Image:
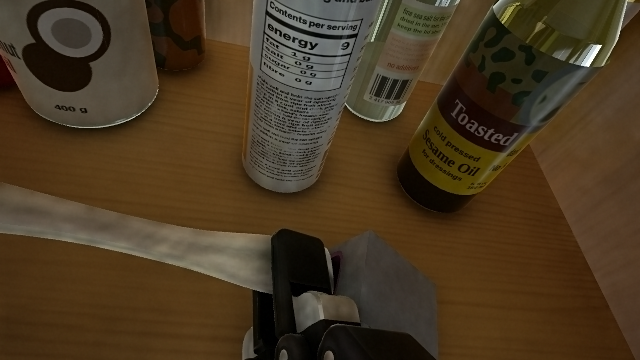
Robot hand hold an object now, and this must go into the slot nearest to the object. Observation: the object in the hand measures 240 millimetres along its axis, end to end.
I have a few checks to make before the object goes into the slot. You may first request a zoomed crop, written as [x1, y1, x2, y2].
[170, 100, 430, 360]
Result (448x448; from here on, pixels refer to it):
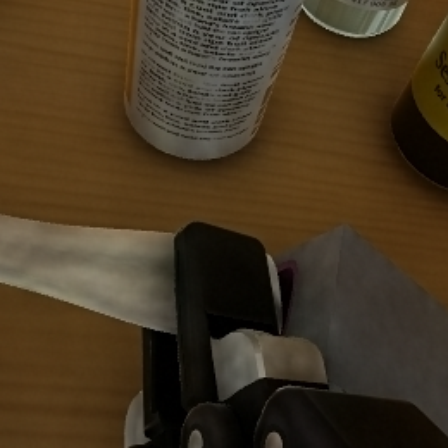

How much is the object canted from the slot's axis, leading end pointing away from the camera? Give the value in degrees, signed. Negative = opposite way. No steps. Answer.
11

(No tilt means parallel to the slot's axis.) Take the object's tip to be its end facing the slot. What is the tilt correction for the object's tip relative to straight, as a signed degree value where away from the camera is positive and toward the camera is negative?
-11°

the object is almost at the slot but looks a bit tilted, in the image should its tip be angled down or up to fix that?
its tip should be angled down.

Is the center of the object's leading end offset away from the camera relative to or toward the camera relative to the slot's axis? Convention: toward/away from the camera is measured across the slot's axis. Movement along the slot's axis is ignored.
toward

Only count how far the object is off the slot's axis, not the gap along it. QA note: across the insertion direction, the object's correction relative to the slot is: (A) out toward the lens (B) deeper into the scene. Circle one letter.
B

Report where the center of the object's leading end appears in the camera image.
(271,298)

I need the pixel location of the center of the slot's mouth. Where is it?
(275,307)

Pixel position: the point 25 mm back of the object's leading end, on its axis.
(181,285)

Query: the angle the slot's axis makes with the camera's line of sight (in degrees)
58°

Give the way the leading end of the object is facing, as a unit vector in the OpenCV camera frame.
[0.78, 0.26, 0.56]

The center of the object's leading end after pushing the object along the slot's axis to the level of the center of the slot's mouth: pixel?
(288,310)
